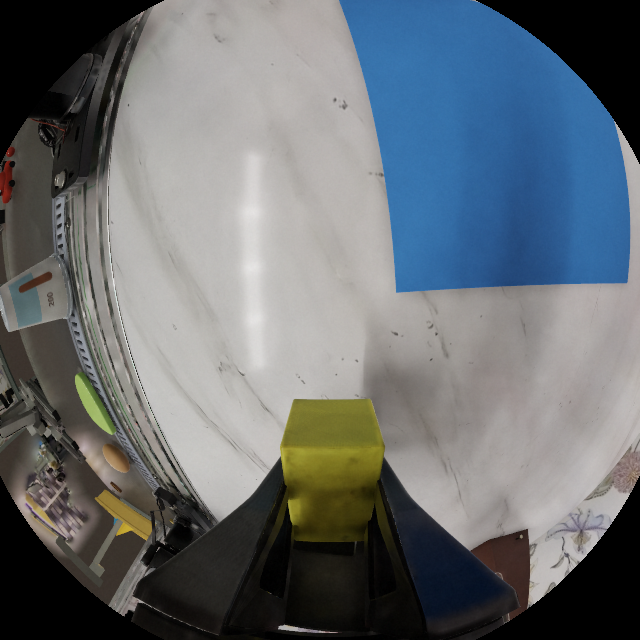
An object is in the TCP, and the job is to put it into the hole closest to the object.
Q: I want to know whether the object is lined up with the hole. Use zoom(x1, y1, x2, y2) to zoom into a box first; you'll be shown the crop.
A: zoom(210, 390, 460, 640)
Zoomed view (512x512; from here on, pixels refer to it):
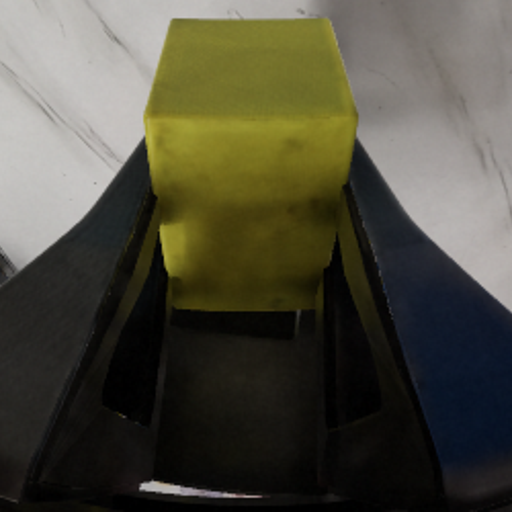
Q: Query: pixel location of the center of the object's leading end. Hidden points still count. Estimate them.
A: (246, 260)
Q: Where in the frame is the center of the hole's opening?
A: (233, 275)
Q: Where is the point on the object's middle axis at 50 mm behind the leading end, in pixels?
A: (250, 98)
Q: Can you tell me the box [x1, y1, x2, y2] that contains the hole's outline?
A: [150, 214, 307, 340]
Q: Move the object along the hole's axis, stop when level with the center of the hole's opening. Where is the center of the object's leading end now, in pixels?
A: (246, 274)
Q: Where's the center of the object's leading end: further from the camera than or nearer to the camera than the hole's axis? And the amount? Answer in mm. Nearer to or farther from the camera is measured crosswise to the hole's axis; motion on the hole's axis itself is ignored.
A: Further, 0.2 mm
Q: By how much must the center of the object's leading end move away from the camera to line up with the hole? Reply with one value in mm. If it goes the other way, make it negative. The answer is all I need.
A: -0.2
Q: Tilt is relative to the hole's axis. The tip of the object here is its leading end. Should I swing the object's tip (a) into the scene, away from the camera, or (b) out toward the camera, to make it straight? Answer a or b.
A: a
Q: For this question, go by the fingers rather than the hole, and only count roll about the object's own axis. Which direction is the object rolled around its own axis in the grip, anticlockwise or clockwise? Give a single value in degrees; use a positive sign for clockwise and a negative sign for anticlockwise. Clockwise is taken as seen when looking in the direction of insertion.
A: -0.7
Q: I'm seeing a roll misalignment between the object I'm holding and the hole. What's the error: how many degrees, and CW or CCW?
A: 7.1° CCW
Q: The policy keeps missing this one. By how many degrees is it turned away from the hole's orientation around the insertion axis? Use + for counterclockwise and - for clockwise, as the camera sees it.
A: 7.1°
